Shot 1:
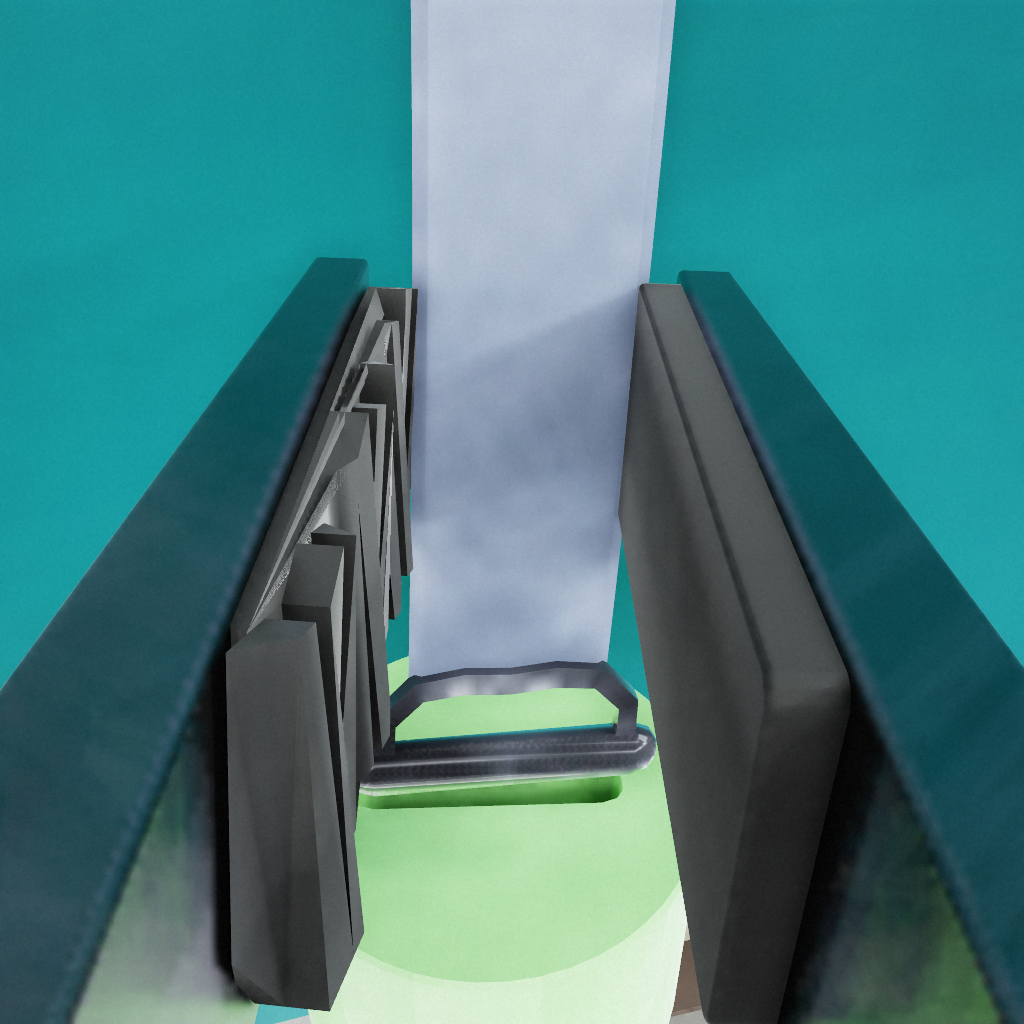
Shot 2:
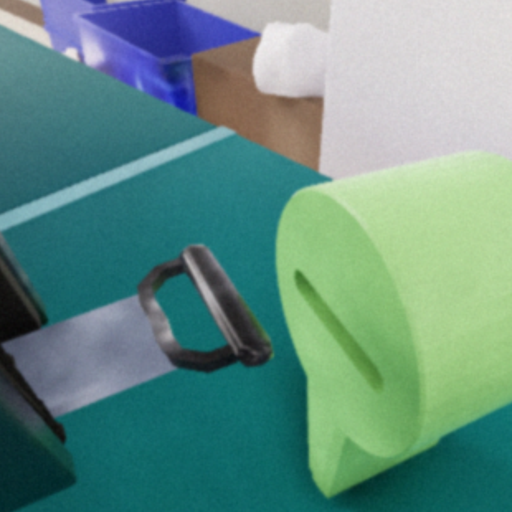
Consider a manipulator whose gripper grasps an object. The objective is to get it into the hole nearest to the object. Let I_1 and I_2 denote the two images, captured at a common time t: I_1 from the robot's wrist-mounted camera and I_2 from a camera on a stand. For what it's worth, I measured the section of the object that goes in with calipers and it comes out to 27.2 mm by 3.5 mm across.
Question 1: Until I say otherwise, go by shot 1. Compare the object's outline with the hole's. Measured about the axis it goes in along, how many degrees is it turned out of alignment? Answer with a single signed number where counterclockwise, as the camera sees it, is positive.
+4 degrees
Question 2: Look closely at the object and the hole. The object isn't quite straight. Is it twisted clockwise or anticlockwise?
anticlockwise
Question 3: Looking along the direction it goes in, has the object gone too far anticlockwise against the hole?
Yes
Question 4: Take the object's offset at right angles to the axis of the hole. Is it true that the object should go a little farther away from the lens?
Yes
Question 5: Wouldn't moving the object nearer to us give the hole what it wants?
No
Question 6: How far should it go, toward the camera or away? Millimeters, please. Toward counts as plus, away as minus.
-12.2 mm
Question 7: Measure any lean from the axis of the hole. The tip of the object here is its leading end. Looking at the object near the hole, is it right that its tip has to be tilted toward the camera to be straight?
No
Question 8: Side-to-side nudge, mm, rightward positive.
-1.5 mm
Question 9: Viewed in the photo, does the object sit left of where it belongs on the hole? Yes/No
No
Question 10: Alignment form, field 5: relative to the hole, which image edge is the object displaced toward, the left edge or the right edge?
Right edge
